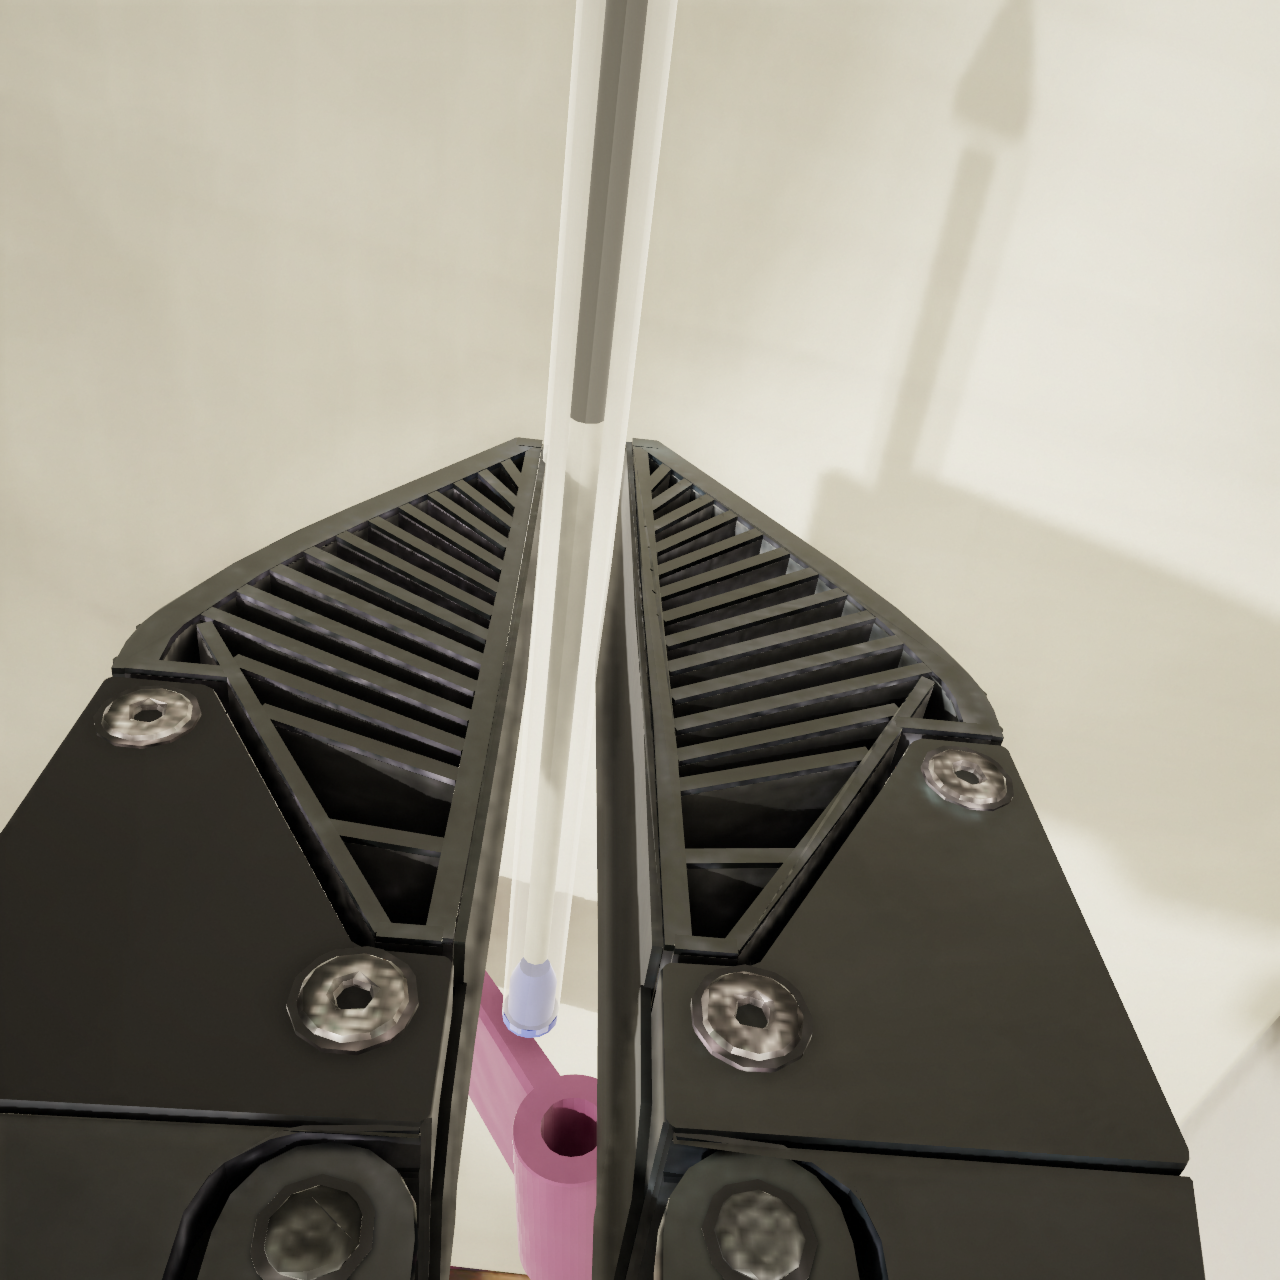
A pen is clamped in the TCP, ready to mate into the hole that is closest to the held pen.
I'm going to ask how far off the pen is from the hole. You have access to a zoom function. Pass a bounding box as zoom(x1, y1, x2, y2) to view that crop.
zoom(350, 800, 730, 1180)
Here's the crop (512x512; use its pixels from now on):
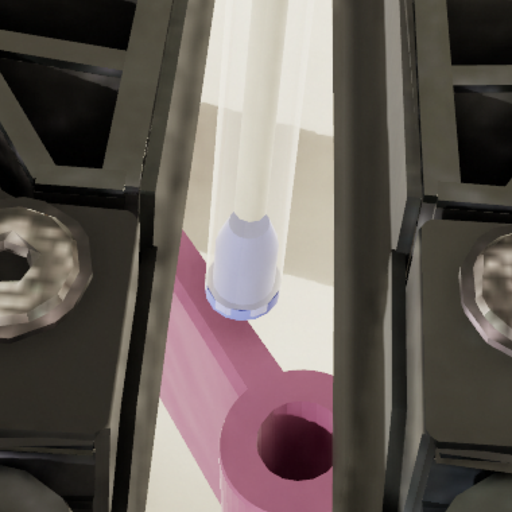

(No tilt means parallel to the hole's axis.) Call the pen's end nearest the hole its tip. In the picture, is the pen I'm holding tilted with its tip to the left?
Yes

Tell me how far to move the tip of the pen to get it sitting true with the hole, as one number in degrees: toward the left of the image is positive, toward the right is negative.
-5°

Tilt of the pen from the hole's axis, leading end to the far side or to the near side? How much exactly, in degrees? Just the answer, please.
0°

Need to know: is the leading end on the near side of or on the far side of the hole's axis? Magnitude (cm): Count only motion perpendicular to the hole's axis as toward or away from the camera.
0.7 cm to the far side

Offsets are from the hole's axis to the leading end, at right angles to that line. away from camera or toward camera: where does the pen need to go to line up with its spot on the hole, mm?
toward camera, 7 mm
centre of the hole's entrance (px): (300, 440)
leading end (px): (242, 294)
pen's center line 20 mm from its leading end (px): (255, 158)
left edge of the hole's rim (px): (256, 442)
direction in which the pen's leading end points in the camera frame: [-0.12, 0.83, 0.55]
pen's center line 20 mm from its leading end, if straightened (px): (237, 157)
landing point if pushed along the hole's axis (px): (245, 378)
